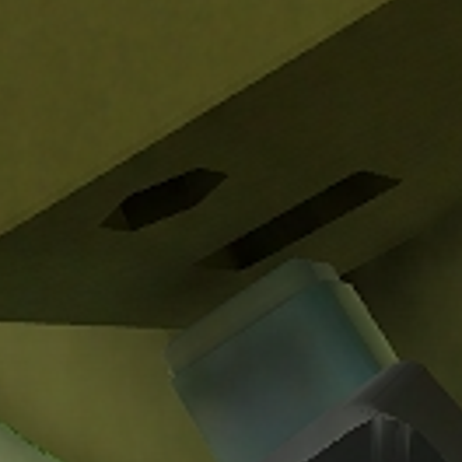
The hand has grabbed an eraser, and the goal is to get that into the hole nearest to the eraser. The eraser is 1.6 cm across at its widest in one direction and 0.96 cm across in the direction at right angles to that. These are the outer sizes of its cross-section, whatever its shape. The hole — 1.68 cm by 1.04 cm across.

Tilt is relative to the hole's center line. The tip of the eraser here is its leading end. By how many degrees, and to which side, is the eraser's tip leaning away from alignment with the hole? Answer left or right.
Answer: 7 degrees, left
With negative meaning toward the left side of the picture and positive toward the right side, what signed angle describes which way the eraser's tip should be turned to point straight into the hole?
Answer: +7°
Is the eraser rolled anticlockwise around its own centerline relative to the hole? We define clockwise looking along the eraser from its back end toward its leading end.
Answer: No
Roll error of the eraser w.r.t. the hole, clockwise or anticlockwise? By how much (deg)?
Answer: 6 degrees clockwise
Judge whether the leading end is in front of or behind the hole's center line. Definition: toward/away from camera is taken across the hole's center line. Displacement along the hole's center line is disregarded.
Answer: Behind
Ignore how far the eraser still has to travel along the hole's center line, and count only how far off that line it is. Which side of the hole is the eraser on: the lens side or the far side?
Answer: the far side
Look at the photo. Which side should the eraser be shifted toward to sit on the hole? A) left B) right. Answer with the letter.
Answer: B
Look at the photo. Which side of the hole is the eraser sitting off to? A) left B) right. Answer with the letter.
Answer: A
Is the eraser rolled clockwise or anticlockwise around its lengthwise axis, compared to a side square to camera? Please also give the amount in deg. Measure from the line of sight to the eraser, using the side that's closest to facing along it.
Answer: 14 degrees anticlockwise
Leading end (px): (243, 302)
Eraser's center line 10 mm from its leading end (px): (304, 403)
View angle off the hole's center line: 76 degrees
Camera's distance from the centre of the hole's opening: 15.3 cm
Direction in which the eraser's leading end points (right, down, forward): [-0.48, -0.82, 0.32]
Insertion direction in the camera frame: [-0.37, -0.87, 0.32]
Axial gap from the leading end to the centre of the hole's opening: 3.4 mm
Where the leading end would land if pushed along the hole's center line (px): (227, 267)
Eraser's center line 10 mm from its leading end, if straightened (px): (291, 410)
